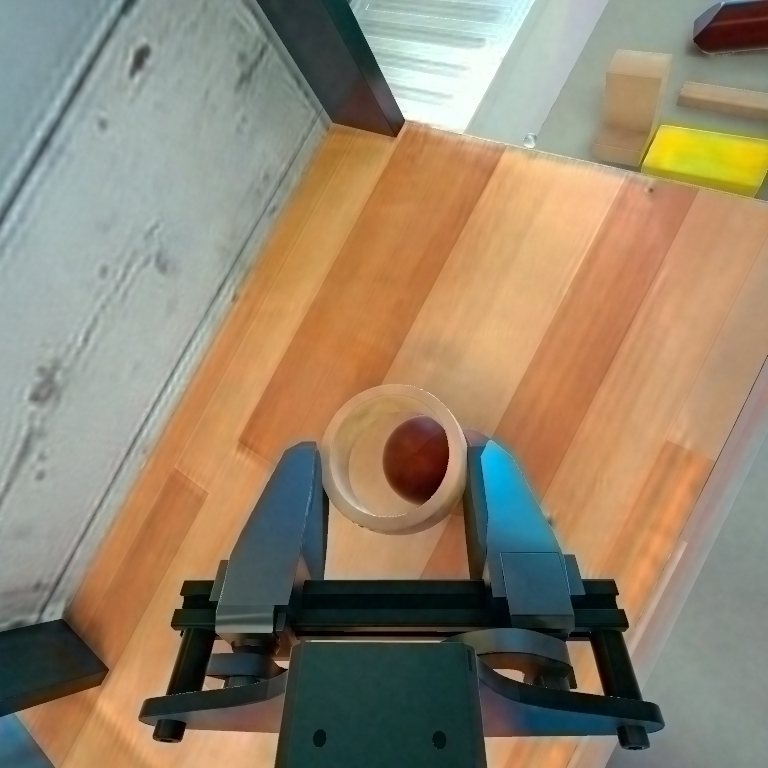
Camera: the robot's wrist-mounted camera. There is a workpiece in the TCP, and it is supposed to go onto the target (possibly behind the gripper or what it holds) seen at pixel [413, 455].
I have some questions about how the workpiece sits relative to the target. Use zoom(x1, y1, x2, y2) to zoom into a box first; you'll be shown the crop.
zoom(310, 360, 500, 550)
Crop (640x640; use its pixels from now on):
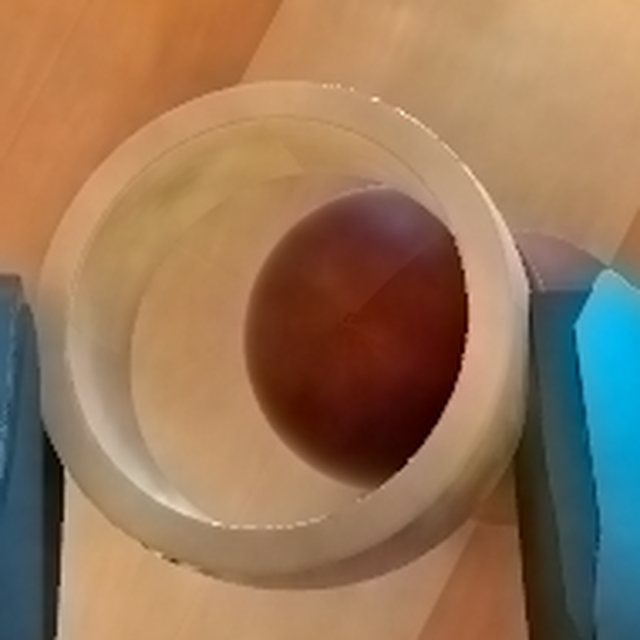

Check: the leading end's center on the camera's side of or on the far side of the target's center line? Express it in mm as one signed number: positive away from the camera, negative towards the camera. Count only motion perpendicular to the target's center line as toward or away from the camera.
1.8

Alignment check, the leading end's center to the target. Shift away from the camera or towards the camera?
Towards

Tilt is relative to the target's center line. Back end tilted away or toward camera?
toward

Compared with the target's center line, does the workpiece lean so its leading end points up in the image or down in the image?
Down

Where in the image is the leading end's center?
[307, 352]

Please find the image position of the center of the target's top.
[349, 322]

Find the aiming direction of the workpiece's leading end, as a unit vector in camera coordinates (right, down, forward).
[0.28, 0.35, 0.90]

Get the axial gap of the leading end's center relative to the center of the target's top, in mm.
3.8

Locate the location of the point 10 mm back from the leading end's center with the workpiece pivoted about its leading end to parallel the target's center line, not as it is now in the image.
[270, 342]

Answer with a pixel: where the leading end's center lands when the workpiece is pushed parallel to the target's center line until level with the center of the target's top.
[320, 355]

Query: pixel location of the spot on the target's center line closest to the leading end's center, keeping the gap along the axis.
[336, 318]

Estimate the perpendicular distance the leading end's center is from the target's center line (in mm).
4.0
